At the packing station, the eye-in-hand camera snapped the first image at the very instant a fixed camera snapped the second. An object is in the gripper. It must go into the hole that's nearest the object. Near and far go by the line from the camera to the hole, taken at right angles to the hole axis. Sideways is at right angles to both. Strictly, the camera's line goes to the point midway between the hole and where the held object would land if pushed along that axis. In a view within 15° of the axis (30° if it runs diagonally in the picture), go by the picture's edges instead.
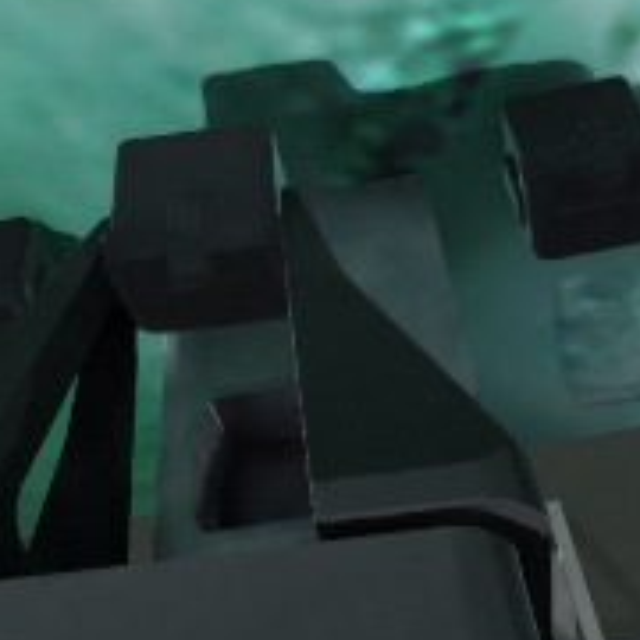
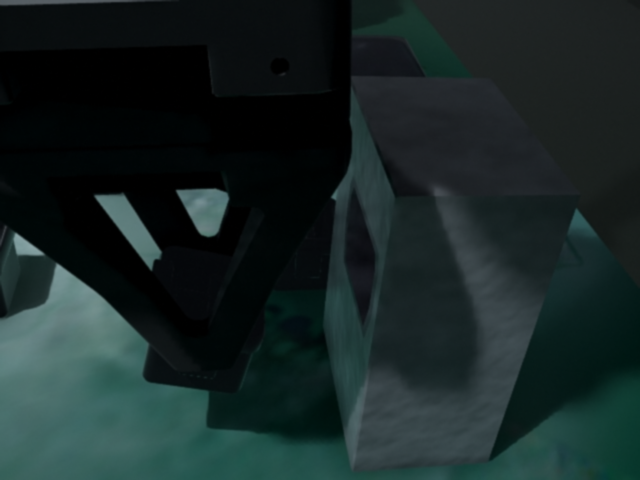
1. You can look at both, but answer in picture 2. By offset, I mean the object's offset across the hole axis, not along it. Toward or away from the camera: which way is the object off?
Away from the camera
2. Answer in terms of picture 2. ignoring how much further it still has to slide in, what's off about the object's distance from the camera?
it's too far
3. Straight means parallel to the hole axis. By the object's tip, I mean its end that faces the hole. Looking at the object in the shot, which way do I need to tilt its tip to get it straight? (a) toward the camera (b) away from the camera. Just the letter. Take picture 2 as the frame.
a
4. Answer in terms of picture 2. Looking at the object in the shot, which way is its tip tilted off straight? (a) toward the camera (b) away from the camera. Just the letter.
b
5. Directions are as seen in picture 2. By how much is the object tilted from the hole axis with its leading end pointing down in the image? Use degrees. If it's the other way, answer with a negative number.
11.4
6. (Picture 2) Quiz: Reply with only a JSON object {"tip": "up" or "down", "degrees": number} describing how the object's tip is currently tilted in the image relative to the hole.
{"tip": "down", "degrees": 11.4}
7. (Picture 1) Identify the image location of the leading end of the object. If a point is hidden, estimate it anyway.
[222, 268]
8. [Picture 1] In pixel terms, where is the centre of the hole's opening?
[281, 450]
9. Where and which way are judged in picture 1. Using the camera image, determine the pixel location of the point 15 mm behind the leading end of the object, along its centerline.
[205, 229]
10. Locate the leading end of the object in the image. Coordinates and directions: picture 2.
[256, 328]
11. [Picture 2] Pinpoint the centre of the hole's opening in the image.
[358, 256]
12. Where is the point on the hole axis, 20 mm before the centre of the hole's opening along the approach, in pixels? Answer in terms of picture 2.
[282, 257]
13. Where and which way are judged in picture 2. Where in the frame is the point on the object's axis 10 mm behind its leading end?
[219, 322]
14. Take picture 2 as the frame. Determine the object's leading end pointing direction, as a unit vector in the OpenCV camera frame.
[0.96, 0.19, 0.22]
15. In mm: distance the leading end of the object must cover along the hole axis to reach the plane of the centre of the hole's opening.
27 mm
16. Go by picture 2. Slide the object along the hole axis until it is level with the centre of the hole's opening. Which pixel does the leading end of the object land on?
[353, 324]
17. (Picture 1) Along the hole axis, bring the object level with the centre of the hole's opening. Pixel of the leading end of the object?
[257, 351]
